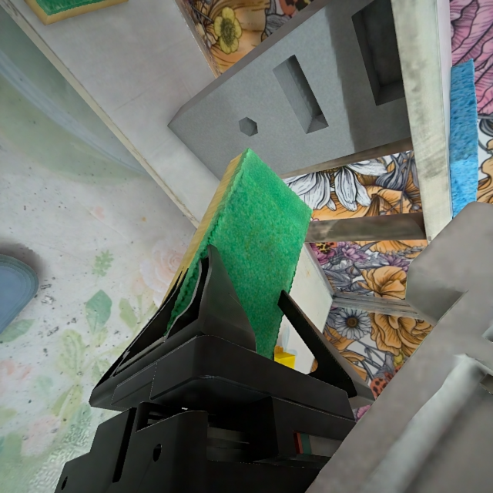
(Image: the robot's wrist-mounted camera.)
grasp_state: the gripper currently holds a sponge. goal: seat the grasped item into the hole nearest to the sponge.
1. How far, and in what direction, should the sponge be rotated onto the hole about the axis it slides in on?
9 degrees clockwise

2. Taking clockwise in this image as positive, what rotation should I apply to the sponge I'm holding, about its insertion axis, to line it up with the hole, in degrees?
+9°

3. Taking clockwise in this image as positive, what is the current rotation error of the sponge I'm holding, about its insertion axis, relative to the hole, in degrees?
-9°

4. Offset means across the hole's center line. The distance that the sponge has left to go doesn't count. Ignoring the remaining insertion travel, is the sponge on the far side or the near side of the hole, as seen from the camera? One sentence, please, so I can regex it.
It is on the near side.

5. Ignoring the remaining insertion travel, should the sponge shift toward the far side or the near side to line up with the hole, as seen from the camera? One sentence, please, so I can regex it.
It should shift toward the far side.

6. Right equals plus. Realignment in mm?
-5.7 mm

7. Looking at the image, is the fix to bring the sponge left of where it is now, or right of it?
The fix is to bring it left.

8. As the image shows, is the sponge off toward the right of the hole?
Yes
